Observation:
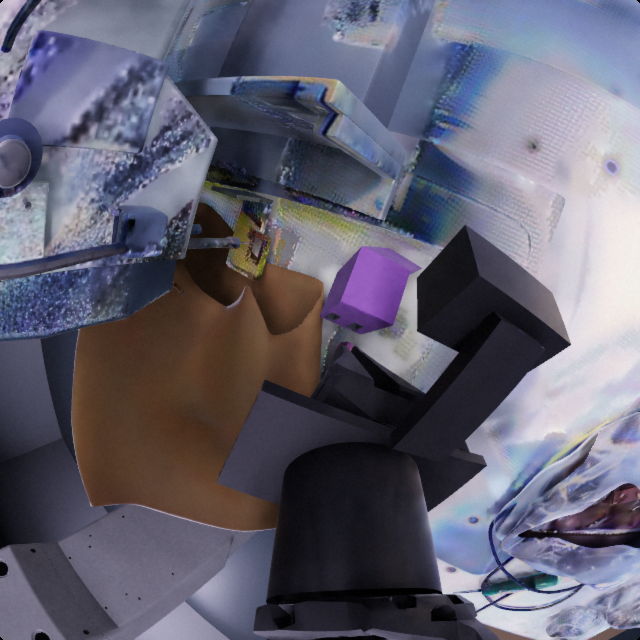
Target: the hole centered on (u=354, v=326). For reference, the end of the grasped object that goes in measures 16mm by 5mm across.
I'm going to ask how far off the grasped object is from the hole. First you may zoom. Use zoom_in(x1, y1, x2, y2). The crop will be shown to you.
zoom_in(300, 290, 400, 390)
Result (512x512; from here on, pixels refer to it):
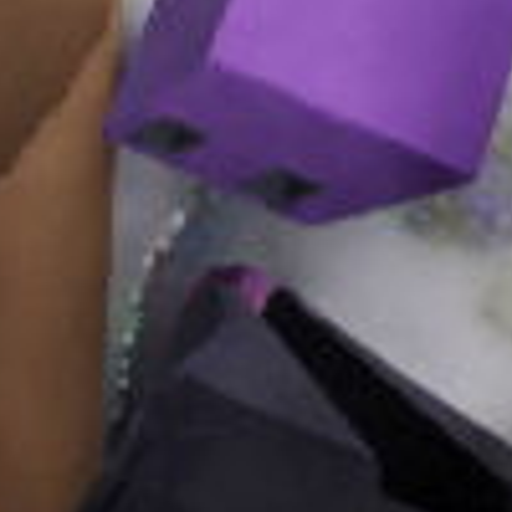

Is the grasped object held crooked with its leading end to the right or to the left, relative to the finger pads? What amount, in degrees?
Unclear from this view: somewhere between 62.0° left and 22.0° right. I'd look again from closer, or from another side.

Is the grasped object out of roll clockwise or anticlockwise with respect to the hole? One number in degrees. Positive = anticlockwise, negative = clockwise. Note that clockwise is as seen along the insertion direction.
-8.4

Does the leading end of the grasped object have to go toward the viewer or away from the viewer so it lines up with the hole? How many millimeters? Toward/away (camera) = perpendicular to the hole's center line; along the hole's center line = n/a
Hard to tell from this view: probably between 14.0 mm toward and 2.0 mm toward. A closer look or another angle would help.

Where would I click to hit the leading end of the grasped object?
x=235, y=270

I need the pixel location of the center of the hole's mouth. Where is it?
x=280, y=187

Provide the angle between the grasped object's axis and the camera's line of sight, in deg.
80.4°

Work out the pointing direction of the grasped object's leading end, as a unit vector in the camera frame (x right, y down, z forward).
[0.36, -0.91, 0.21]

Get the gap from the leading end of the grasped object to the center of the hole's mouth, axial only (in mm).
10.9 mm

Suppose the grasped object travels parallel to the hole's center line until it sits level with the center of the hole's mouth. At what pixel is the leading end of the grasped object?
x=263, y=196

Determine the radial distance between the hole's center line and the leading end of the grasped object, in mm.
8.4 mm
